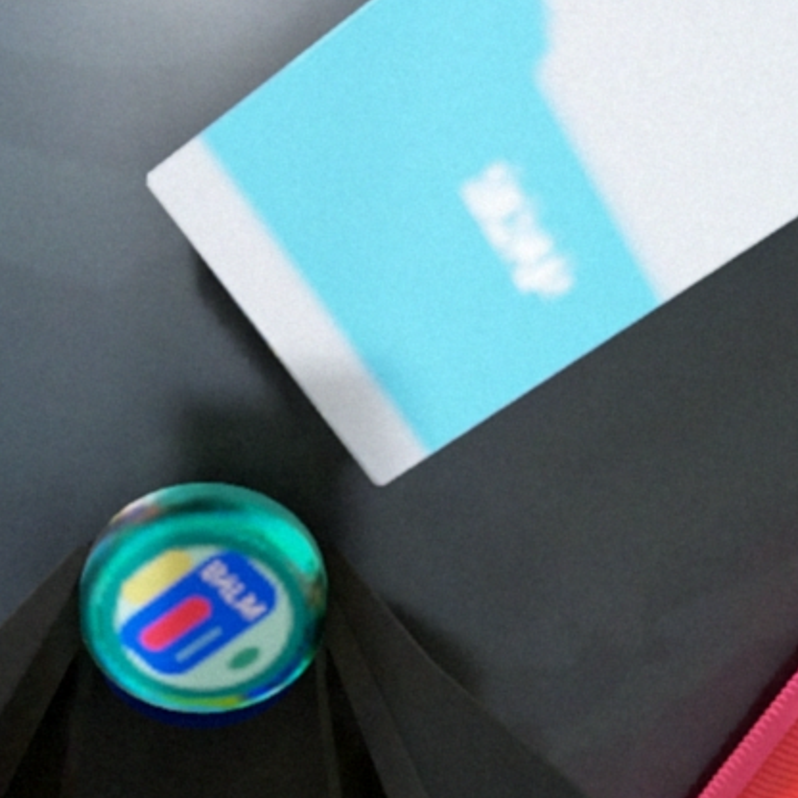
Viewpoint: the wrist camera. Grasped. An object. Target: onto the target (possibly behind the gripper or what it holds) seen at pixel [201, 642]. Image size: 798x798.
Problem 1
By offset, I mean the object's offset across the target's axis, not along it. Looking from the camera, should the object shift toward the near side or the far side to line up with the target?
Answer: Far side
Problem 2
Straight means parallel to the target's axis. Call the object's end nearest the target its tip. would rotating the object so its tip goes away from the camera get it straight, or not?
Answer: yes
